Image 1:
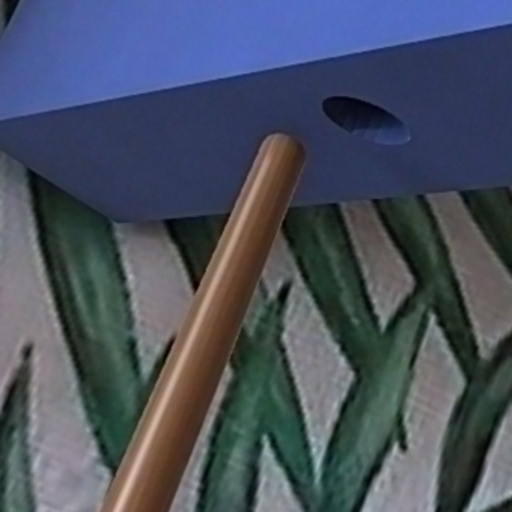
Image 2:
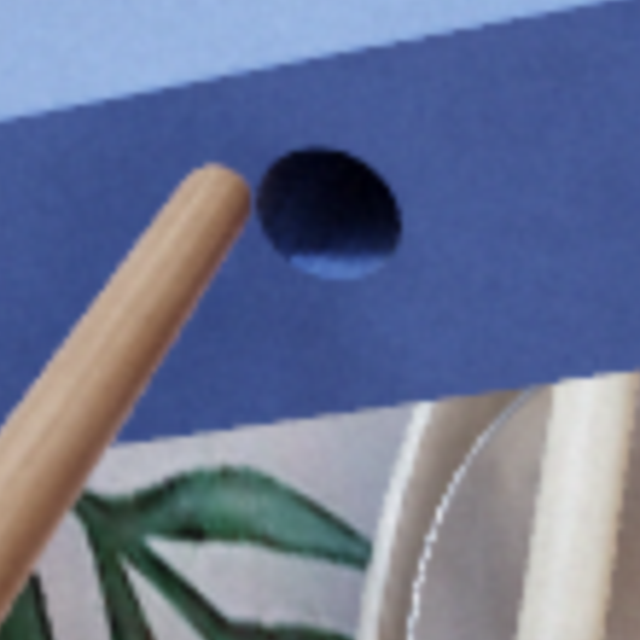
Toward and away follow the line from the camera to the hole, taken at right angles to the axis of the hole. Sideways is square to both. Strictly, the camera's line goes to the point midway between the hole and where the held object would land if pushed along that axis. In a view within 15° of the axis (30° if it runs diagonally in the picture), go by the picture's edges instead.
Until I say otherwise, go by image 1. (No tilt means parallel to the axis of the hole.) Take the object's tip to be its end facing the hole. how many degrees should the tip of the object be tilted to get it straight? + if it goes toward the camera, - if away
-2°

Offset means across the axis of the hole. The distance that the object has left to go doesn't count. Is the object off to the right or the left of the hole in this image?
The left

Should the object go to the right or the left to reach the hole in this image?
The right
